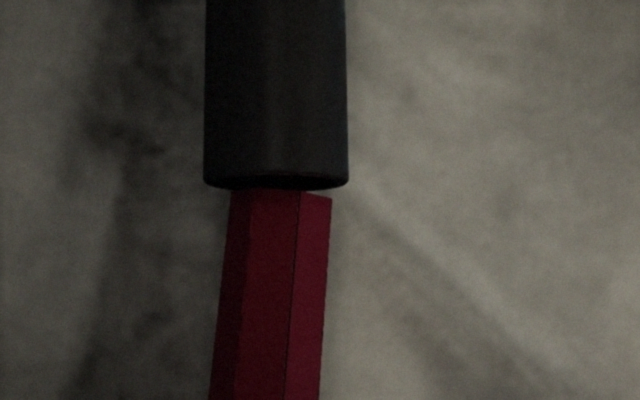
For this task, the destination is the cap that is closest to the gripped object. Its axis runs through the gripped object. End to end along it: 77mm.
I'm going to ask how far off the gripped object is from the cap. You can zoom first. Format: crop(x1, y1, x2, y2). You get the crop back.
crop(110, 70, 440, 400)
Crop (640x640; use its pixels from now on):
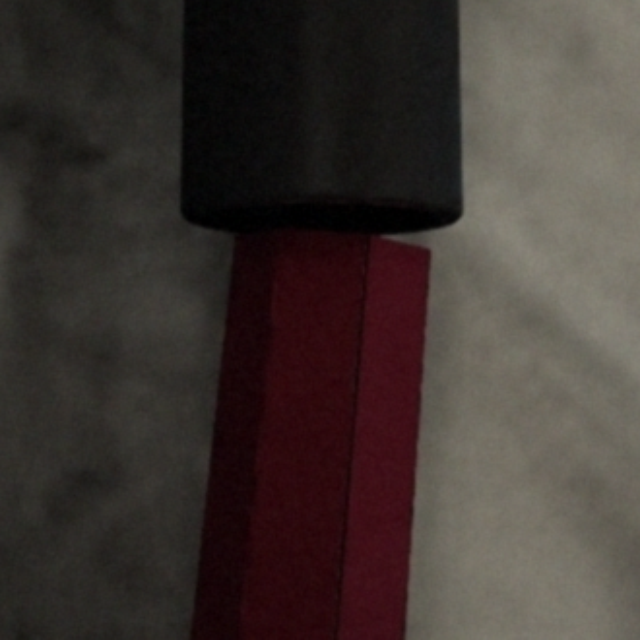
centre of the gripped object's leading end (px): (337, 249)
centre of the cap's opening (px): (324, 221)
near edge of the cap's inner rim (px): (323, 202)
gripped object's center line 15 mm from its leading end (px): (314, 494)
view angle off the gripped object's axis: 80°
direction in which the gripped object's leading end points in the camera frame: [0.07, -0.98, 0.17]
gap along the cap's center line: 2 mm
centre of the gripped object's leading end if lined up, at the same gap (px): (324, 246)
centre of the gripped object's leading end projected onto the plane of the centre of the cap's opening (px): (337, 225)
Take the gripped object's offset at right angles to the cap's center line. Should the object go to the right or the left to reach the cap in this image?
The left
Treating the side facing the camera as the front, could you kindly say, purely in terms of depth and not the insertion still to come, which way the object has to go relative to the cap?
Toward the front
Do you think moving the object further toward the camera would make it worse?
No
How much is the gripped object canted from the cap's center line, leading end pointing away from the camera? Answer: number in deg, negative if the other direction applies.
4
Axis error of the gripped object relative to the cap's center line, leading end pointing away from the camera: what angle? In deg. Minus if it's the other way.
4
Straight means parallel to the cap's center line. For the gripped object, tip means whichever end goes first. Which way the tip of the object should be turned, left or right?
It should be turned to the left.
